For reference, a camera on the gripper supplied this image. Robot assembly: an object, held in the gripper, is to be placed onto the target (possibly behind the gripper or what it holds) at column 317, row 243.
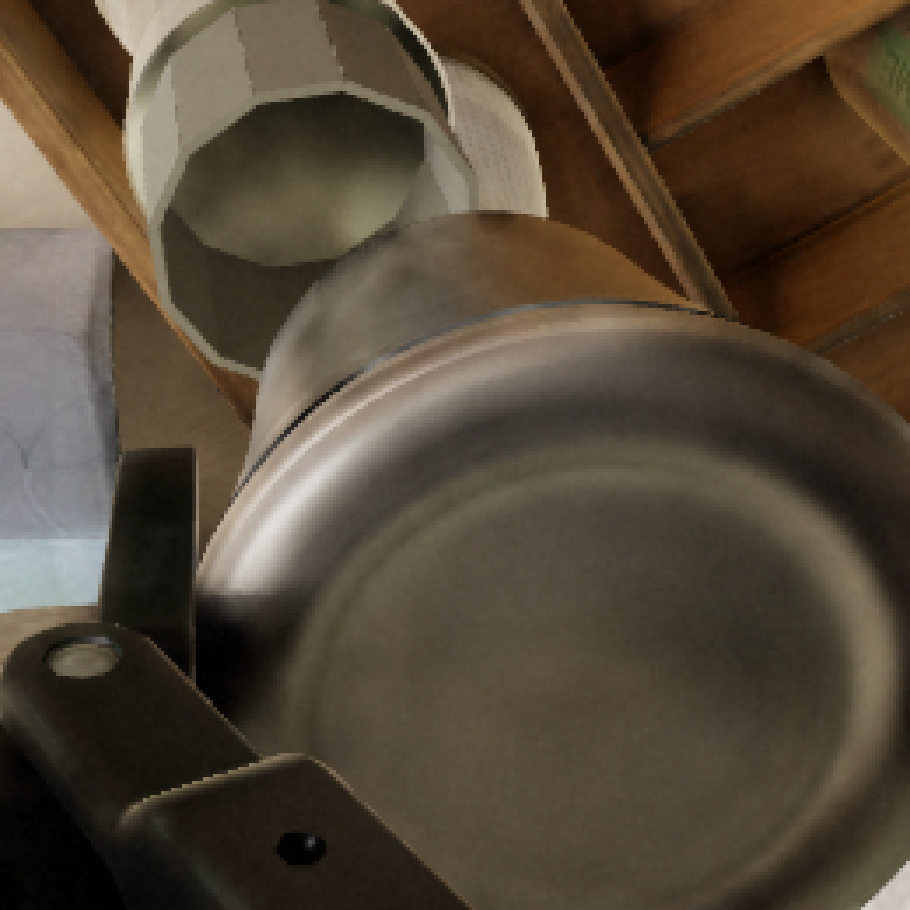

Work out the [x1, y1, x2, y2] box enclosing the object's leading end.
[254, 208, 693, 610]

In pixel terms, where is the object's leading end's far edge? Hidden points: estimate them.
[531, 602]

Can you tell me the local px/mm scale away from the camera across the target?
7.2

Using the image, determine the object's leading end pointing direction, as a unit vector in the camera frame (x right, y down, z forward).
[0.00, -0.37, 0.93]

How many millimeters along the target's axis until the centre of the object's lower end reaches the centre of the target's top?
35.2 mm

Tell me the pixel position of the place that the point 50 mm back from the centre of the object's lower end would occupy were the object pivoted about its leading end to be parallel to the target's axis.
[584, 707]

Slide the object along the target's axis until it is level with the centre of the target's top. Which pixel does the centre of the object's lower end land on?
[421, 282]

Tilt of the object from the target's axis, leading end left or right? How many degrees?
Right, 0.2 degrees

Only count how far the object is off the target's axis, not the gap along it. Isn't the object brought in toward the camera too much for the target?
No

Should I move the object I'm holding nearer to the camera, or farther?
I should move it nearer.

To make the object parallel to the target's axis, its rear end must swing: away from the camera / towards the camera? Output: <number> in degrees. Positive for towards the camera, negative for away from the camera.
-8.3
